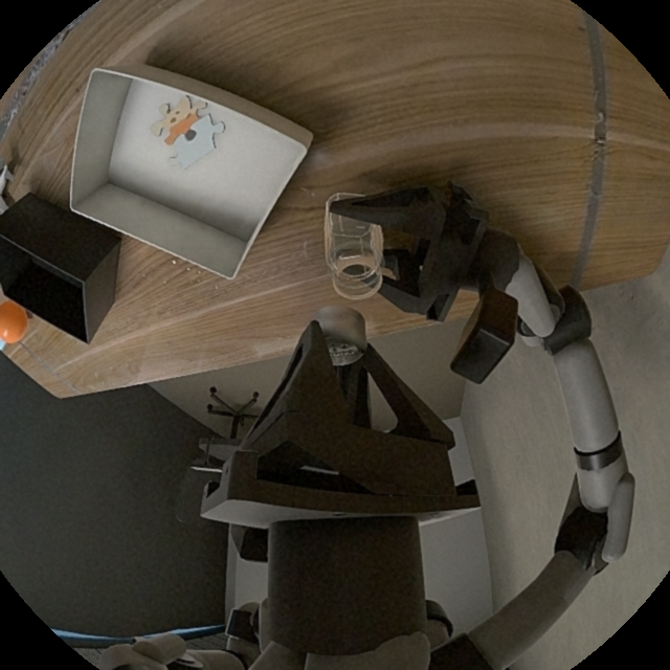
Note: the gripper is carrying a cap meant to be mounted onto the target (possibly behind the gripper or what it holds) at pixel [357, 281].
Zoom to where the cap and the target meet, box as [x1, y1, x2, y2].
[270, 220, 420, 370]
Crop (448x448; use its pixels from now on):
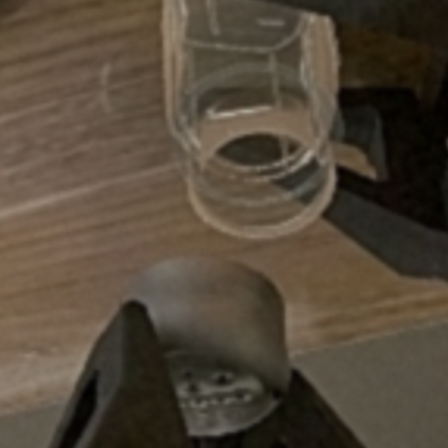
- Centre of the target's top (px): (261, 183)
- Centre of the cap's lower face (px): (202, 313)
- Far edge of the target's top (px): (263, 239)
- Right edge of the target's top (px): (336, 179)
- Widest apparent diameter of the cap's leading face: 165 px
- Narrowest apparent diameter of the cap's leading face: 107 px
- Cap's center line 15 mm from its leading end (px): (199, 373)
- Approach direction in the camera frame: [-0.01, -0.75, 0.66]
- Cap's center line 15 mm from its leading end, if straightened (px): (203, 370)
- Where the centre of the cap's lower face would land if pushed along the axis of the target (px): (201, 252)

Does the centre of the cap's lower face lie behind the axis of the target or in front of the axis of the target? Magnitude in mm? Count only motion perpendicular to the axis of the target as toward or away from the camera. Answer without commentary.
17.8 mm behind

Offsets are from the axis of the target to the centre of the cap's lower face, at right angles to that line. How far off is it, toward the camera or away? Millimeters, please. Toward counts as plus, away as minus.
-17.8 mm

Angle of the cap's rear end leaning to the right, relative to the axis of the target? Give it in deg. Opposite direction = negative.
-3

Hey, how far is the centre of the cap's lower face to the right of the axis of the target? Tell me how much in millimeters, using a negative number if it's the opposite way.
-13.5

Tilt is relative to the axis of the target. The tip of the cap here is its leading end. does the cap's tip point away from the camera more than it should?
no

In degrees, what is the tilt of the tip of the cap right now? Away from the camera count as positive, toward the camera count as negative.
-3°
